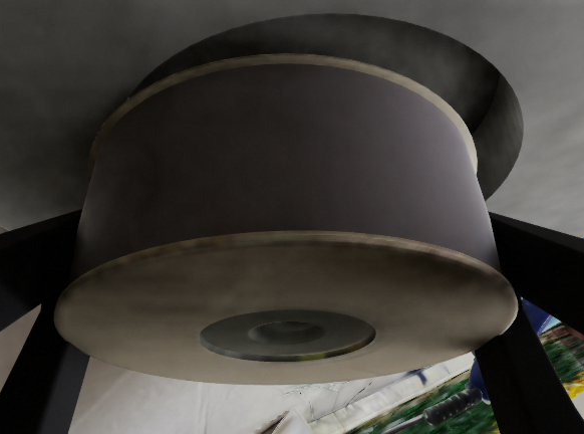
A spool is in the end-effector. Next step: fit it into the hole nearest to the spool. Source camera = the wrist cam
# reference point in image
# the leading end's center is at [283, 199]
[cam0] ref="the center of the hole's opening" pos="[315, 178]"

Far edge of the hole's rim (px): [313, 260]
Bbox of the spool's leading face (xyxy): [88, 54, 475, 273]
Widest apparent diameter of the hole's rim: 410 px
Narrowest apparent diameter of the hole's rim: 245 px
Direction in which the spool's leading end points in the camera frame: [-0.03, -0.86, 0.51]
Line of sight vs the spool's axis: 58 degrees
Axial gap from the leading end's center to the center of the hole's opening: 2.0 mm
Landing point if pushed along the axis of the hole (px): [283, 190]
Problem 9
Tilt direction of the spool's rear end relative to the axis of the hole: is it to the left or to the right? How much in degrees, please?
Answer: Right, 1 degree
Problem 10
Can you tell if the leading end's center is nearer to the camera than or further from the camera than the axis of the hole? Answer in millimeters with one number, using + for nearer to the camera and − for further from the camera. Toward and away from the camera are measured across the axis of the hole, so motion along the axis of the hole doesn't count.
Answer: -3.5
